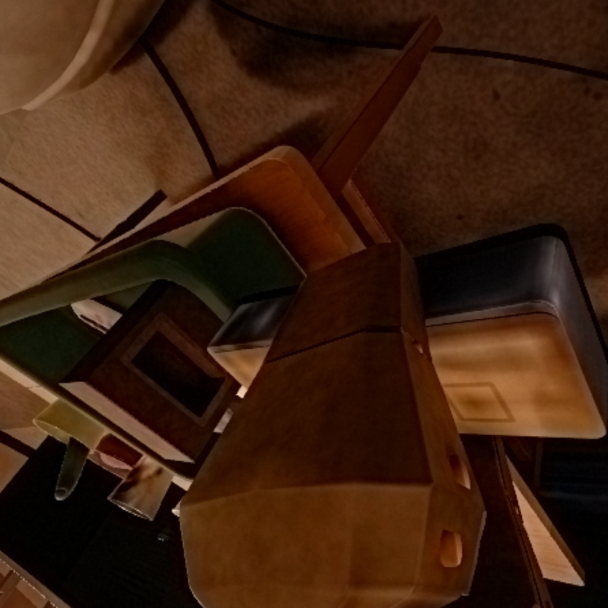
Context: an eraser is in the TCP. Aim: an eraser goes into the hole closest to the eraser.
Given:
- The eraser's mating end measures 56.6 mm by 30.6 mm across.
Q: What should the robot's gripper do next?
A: Shift the eraser 25 mm away from the camera. Then slide it straight in.
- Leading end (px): [264, 364]
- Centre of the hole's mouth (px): [182, 370]
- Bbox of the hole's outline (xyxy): [130, 321, 226, 418]
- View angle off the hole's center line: 31 degrees
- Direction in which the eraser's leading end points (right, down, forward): [-0.77, 0.13, 0.62]
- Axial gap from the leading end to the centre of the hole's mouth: 108 mm
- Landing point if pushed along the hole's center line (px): [144, 374]
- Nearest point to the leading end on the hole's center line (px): [303, 359]
